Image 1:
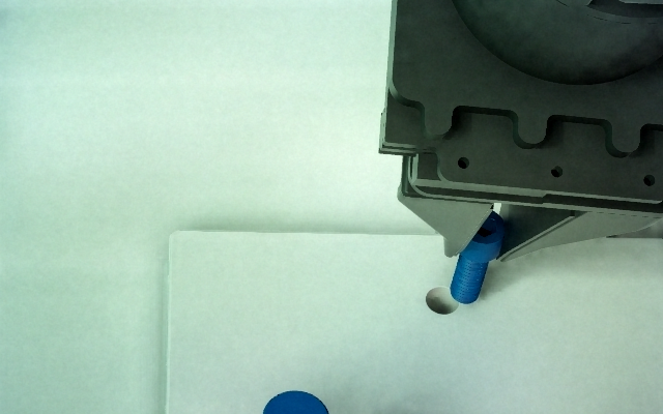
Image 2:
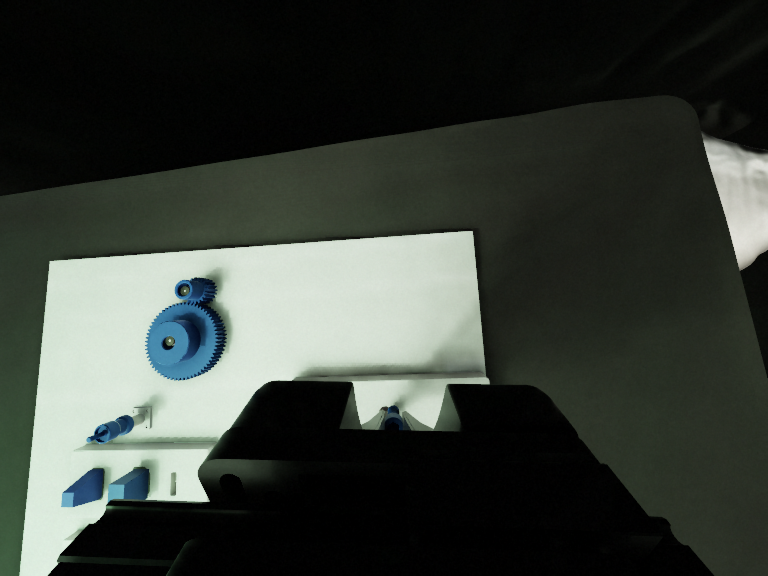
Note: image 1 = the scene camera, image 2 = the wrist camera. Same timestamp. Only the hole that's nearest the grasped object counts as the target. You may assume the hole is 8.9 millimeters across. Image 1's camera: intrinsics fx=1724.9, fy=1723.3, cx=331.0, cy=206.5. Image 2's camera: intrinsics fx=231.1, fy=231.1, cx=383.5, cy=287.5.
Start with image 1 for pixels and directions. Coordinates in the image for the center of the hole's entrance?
(442, 300)
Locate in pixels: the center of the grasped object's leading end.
(464, 292)
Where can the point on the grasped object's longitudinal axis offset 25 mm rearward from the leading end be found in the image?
(480, 233)
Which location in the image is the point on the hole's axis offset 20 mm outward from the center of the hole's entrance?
(452, 257)
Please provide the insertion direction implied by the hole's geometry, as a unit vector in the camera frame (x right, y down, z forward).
[-0.08, 0.61, 0.79]
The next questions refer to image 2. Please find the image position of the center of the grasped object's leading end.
(393, 411)
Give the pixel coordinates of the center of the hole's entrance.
(385, 413)
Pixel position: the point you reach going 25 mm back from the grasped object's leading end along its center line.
(393, 426)
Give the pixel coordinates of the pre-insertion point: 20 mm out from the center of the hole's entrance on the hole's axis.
(383, 426)
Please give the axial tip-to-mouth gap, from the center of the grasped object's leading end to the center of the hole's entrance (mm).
1.4 mm
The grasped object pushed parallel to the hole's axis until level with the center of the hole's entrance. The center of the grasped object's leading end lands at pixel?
(393, 410)
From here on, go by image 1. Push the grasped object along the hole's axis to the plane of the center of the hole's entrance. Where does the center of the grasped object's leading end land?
(463, 295)
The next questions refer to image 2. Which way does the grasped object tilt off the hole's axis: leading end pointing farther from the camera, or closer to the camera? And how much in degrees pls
farther, 4°
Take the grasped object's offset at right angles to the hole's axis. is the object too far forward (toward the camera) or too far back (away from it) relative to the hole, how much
too far forward, 2.7 mm
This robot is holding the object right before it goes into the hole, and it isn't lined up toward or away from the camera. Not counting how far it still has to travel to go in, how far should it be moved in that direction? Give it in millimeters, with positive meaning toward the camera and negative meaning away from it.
-2.7 mm
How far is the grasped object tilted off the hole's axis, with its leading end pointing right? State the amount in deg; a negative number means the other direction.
-1
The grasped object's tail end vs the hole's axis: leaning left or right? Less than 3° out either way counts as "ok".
ok
